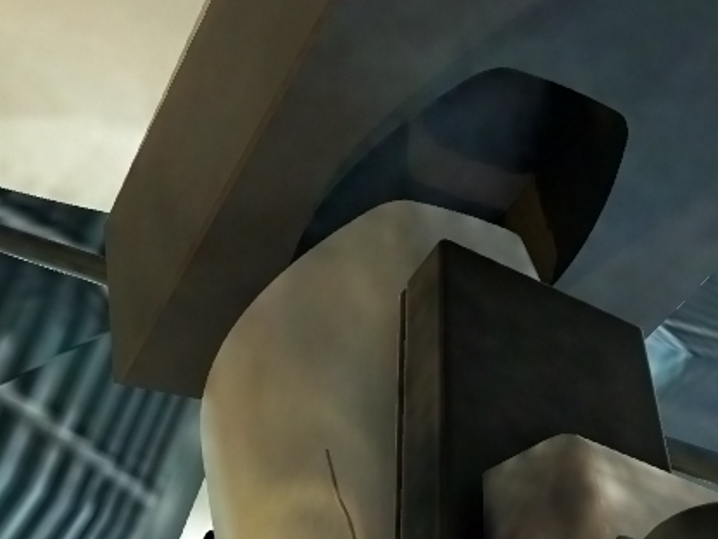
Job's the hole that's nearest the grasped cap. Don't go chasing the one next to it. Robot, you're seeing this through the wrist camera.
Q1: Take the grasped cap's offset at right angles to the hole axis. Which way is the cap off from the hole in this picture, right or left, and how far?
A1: Left, 13 mm
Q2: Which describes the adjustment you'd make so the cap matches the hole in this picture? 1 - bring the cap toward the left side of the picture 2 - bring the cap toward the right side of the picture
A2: 2
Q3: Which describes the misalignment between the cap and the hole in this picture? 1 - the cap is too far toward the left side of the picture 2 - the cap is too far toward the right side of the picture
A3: 1
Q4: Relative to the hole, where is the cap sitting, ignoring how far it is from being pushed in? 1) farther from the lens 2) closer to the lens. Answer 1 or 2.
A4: 1
